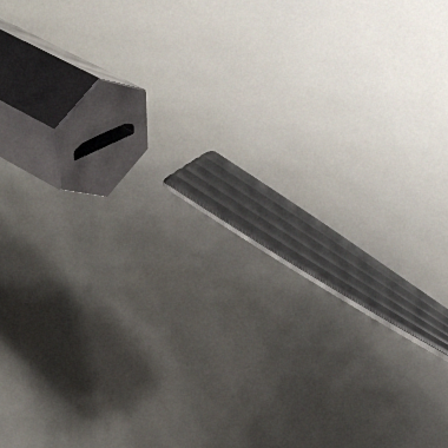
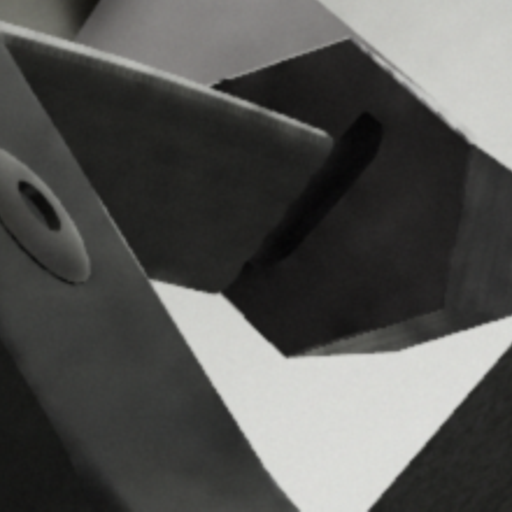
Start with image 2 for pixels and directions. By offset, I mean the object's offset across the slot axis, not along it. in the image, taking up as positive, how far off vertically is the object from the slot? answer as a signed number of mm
-3 mm
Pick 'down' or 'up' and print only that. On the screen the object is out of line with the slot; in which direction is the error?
down
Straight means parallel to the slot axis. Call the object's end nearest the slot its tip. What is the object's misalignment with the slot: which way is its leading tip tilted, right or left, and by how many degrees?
Right, 11 degrees
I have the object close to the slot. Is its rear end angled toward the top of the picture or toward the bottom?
Top
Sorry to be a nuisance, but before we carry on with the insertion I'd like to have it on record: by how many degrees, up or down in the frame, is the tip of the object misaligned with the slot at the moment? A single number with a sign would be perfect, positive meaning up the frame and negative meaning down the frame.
-4°
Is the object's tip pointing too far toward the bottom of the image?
Yes
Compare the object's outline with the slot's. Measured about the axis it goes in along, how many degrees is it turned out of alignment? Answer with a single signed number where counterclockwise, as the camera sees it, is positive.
+3 degrees
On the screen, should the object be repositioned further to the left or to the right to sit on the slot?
It should be repositioned further to the left.
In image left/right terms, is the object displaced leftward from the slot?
No
